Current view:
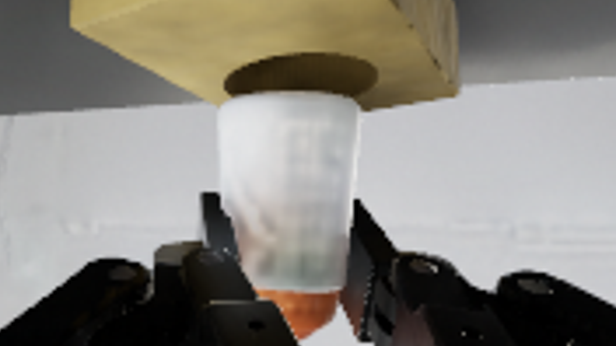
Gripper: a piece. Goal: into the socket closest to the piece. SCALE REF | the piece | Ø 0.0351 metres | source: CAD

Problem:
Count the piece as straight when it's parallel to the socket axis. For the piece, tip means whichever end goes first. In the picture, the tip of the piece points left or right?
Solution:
right
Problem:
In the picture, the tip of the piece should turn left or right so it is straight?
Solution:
left
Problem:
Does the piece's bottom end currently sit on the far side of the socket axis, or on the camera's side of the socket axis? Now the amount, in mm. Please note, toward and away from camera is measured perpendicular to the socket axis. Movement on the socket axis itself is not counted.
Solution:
Hard to tell from this view: probably between 2.0 mm to the far side and 13.0 mm to the far side. A closer look or another angle would help.
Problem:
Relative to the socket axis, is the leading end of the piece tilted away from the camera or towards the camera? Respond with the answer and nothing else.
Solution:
towards
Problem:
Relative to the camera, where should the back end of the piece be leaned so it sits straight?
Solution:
Toward the camera
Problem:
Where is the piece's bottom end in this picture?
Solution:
(288, 103)
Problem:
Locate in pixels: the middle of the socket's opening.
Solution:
(299, 83)
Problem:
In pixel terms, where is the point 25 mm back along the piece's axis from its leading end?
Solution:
(284, 201)
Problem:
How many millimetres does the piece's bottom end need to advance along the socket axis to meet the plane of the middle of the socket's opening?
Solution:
2.8 mm
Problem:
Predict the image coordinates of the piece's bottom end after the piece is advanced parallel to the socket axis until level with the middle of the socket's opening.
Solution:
(288, 92)
